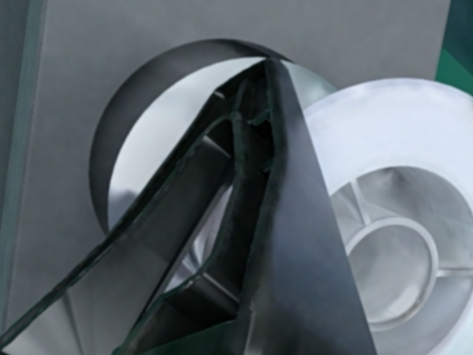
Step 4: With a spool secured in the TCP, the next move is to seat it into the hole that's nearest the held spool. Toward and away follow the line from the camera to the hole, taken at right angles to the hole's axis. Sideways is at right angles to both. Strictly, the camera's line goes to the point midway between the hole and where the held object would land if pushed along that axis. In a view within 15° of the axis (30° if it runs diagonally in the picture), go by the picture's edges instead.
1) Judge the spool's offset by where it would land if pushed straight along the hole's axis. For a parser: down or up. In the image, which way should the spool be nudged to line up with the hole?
up
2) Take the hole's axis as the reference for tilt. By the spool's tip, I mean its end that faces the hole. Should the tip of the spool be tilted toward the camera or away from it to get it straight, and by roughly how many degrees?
Away from the camera, 7°
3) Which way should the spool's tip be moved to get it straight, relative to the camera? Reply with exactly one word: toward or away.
away
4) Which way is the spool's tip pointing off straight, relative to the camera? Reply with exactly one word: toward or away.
toward
